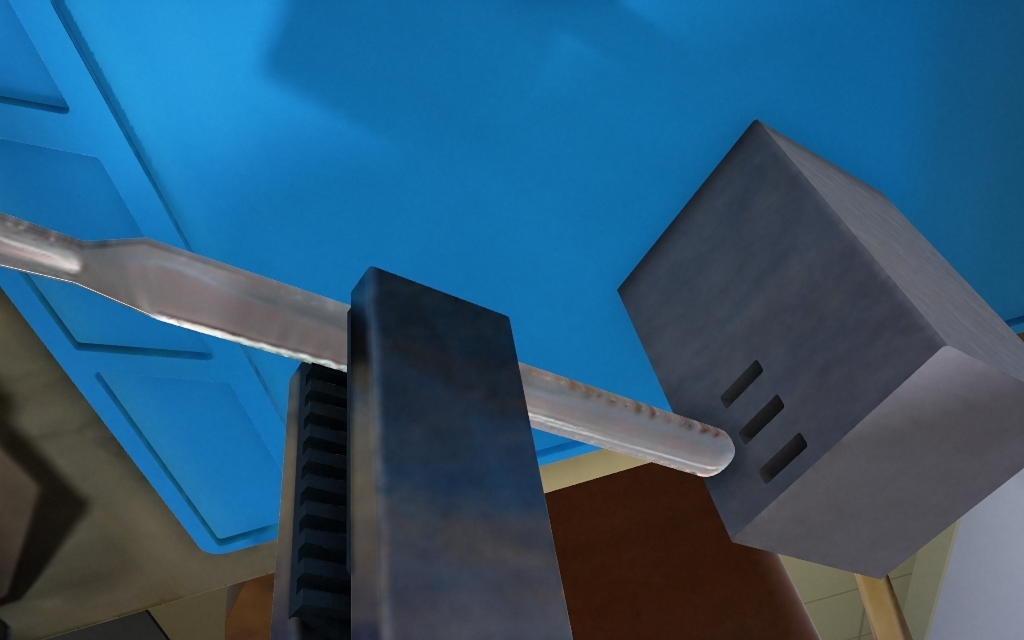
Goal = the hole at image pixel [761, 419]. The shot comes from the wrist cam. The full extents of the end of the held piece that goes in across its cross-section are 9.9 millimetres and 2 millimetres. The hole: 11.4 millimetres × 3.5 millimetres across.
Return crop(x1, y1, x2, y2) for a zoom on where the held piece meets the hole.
crop(550, 350, 770, 570)
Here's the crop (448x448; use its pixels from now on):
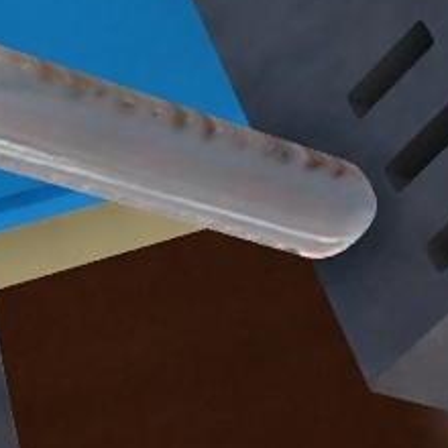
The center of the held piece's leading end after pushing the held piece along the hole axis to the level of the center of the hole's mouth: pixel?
(385,231)
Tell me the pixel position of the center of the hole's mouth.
(429,142)
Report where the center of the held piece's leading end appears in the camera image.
(362,224)
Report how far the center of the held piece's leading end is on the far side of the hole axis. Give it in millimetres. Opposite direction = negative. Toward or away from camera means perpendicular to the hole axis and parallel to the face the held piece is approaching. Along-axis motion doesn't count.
+2.0
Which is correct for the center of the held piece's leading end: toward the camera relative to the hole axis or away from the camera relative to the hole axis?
Away
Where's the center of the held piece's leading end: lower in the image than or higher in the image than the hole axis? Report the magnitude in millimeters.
Lower, 9.2 mm
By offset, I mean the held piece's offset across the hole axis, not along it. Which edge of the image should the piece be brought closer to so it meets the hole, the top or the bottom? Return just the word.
top
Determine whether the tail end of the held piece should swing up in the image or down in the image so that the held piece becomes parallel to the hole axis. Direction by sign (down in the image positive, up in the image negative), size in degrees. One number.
0
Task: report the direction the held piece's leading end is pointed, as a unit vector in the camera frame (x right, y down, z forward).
[0.82, 0.30, 0.48]
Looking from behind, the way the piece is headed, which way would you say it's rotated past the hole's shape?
Counterclockwise.
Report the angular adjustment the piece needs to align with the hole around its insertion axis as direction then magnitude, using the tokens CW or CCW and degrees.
CW 12
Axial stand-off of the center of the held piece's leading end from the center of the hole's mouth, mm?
3.0 mm
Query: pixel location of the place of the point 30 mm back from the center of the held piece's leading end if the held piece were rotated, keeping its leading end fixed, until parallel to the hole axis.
(112,145)
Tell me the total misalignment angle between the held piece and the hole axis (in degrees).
1°
